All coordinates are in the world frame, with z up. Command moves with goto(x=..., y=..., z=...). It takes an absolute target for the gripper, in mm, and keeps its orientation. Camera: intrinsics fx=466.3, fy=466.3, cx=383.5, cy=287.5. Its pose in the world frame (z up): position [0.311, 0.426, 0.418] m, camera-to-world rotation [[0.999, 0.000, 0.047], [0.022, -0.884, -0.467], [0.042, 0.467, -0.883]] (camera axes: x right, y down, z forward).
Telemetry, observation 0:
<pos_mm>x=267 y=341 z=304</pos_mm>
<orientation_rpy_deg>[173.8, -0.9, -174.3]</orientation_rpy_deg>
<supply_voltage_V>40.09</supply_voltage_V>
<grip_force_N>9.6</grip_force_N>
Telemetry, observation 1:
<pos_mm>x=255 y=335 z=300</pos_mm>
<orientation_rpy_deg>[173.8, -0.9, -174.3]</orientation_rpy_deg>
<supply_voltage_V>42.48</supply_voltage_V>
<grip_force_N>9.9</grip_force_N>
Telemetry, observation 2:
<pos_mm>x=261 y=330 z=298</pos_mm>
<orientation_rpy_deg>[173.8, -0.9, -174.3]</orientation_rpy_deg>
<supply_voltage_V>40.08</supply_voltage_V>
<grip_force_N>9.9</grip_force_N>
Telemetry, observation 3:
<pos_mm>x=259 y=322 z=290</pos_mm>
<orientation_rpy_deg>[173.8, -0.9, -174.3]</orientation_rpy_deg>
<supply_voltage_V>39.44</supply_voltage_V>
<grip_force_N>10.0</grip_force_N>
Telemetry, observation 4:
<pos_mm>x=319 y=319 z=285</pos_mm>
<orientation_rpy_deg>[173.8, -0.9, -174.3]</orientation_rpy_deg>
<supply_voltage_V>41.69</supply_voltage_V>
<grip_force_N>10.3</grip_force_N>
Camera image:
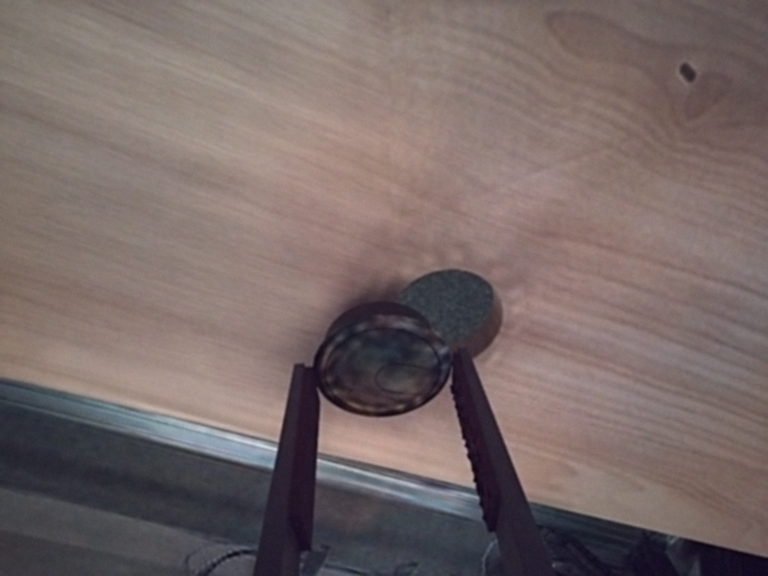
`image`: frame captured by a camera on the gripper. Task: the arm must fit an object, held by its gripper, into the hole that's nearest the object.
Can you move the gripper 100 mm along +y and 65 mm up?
goto(x=319, y=419, z=350)

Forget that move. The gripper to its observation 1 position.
goto(x=255, y=335, z=300)

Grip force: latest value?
10.3 N
